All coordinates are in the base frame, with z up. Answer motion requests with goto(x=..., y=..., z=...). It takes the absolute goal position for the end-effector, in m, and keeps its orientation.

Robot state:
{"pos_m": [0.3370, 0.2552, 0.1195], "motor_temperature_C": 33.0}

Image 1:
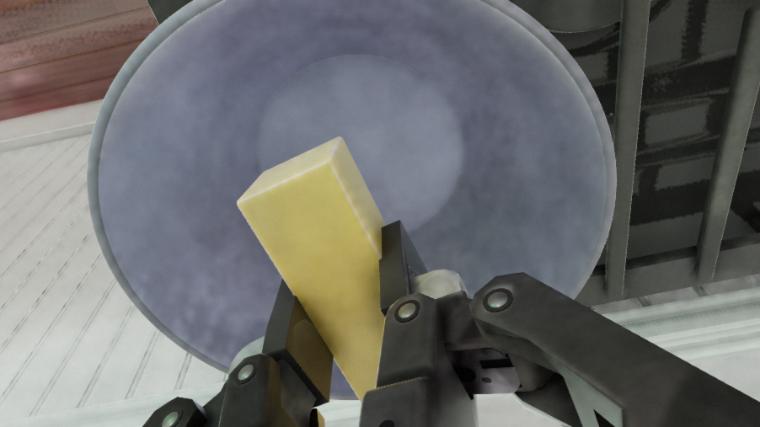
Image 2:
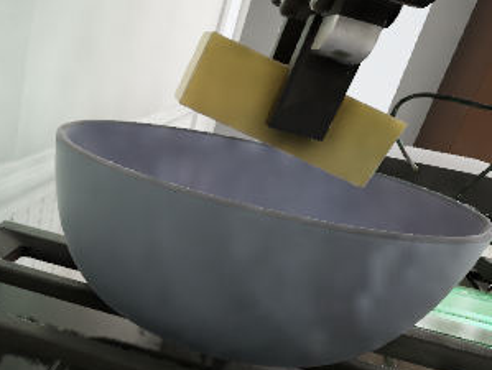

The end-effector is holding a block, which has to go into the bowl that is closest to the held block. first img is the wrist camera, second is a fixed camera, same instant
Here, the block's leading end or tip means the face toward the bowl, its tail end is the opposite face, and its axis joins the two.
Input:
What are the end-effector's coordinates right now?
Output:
[0.3370, 0.2552, 0.1195]
